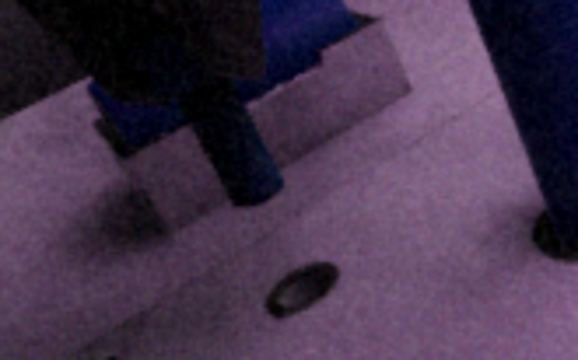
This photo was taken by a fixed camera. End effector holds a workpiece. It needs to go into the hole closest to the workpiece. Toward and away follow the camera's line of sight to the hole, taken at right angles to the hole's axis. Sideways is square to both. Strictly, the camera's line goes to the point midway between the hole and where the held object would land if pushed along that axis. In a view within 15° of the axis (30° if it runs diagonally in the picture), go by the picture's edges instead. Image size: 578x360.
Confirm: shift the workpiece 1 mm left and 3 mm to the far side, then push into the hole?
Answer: Yes. It's already straight, so go ahead.

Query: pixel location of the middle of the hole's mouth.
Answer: (302,287)

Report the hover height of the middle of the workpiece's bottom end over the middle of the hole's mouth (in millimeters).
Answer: 19 mm

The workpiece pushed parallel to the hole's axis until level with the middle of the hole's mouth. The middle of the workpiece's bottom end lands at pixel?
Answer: (315,291)

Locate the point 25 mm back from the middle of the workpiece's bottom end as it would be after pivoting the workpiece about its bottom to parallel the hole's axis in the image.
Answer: (173,41)

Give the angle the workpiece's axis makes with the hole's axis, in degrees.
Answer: 1.3 deg
